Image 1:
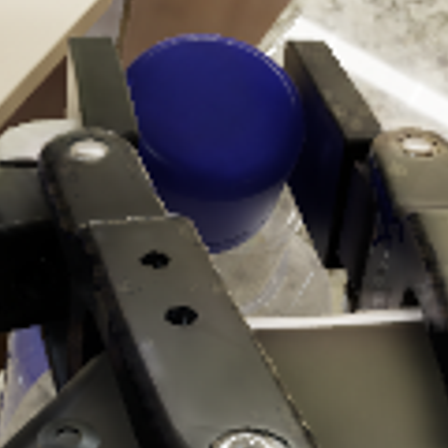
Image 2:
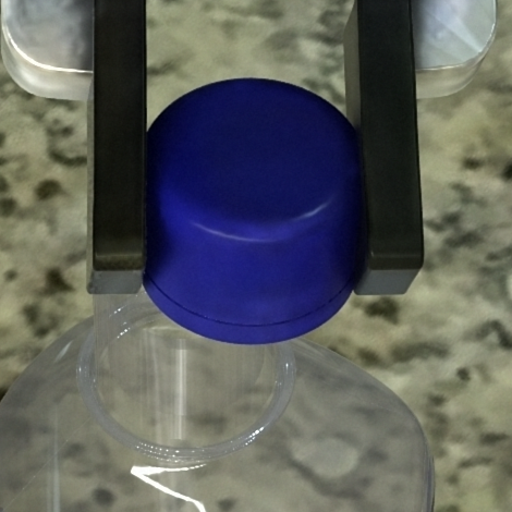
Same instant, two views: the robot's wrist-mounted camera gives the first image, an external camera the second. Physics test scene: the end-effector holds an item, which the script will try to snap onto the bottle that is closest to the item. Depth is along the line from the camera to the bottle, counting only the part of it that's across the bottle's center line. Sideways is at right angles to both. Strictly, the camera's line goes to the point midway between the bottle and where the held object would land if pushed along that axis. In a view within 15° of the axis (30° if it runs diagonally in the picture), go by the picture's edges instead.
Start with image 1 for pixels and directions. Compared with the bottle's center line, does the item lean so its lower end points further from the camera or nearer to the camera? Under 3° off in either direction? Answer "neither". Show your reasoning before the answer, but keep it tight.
Lower end at (191, 176)
20 mm back along its center line: (211, 110)
If it were straight, that would be at (214, 107)
The difference has a component of 4.3 px nearer to the camera
At about 5.18 px/mm, that's 4.3 / 5.18 = 0.8 mm
Its top leans asin(0.8 / 20) = 2° that way, so its lower end points further from the camera
=> neither
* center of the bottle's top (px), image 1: (235, 190)
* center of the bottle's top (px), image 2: (185, 275)
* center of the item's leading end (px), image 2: (247, 261)
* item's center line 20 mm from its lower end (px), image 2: (253, 160)
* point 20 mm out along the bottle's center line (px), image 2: (185, 180)
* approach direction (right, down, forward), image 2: [-0.02, 0.66, 0.75]
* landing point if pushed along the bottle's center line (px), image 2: (247, 276)
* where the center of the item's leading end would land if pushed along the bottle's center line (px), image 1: (187, 187)
